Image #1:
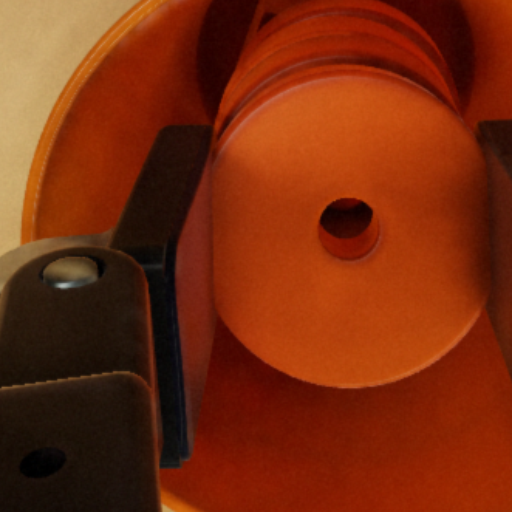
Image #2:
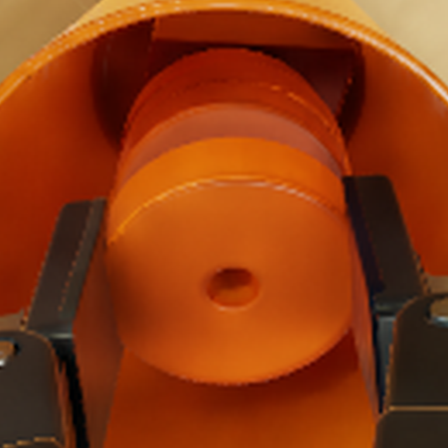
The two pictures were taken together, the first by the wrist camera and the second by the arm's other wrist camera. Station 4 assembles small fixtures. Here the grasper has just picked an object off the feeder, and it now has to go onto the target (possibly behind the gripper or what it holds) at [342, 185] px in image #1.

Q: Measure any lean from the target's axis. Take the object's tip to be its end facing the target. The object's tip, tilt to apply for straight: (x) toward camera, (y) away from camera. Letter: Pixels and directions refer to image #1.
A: x

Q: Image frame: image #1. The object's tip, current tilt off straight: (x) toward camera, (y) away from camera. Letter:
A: y

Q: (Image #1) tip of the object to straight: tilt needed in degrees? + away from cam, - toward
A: -12°
